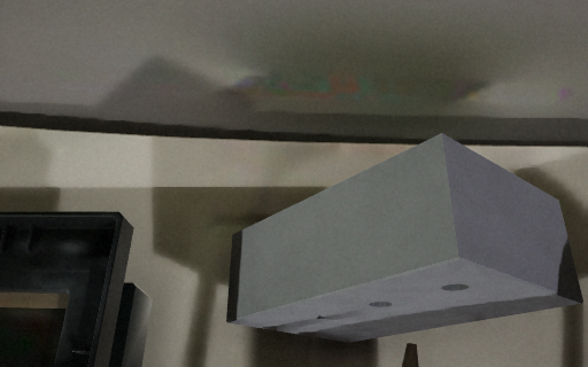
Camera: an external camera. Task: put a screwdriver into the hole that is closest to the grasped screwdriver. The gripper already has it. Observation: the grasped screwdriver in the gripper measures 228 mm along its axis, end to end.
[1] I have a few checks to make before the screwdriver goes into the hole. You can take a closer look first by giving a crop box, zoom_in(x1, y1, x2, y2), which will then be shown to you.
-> zoom_in(340, 230, 460, 350)
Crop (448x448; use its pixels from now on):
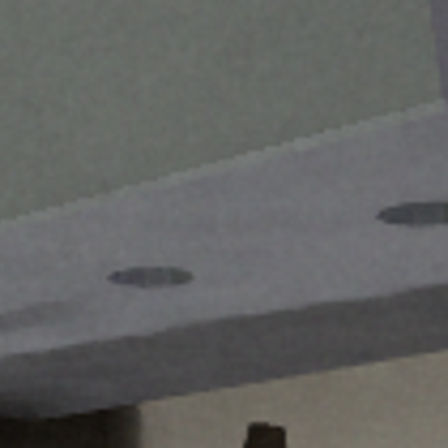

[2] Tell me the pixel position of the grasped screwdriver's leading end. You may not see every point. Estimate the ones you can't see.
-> [266, 425]

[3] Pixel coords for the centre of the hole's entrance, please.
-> [151, 277]

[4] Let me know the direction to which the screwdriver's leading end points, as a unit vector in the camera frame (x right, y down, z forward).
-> [0.16, -0.92, 0.37]

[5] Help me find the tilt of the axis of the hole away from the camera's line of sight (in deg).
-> 77°

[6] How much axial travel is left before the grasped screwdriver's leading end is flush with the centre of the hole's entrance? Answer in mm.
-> 10.8 mm

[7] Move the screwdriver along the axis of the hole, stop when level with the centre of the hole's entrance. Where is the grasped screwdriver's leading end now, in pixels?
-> [253, 269]

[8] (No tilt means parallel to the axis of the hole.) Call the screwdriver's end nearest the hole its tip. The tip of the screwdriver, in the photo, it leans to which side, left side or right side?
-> right

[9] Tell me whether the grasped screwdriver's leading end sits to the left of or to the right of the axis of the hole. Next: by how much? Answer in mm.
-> right, 7.3 mm

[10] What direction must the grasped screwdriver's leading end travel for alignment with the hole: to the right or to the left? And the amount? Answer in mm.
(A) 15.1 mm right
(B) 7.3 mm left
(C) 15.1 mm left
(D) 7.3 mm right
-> B
